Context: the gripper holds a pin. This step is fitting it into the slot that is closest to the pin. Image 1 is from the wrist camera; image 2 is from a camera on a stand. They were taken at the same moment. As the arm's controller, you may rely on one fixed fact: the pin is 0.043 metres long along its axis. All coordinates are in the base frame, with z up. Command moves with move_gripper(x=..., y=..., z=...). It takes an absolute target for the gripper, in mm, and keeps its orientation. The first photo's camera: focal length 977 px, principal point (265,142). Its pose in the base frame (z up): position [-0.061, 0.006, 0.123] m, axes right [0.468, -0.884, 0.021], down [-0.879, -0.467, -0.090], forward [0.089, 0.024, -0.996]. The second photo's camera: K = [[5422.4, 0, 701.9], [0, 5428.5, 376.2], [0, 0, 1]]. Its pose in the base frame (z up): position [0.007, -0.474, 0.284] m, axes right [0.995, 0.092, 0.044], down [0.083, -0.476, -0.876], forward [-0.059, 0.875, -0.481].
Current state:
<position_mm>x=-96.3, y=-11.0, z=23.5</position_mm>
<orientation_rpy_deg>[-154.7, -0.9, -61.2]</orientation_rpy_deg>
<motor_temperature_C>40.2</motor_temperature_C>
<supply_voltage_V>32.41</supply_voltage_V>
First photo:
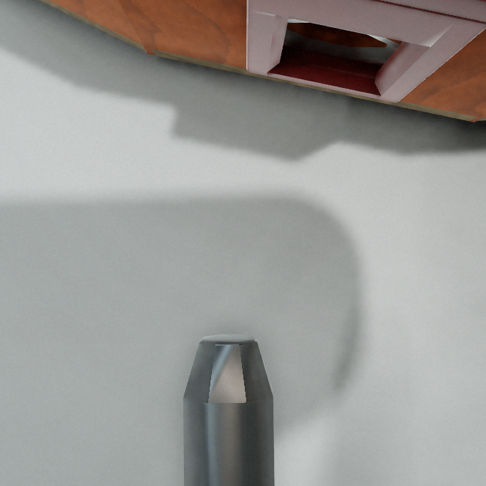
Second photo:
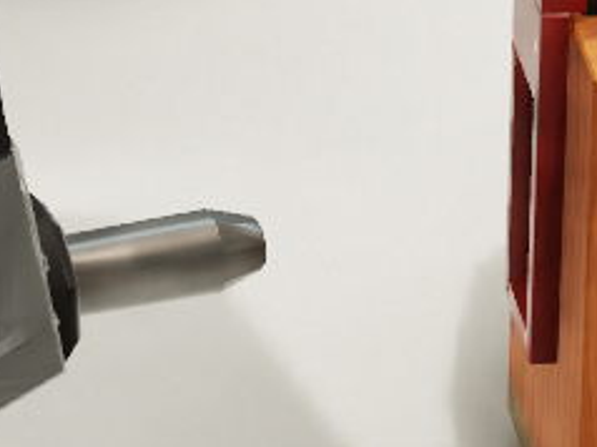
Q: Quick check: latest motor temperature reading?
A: 40.2 C

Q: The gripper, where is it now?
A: x=-96.3, y=-11.0, z=23.5
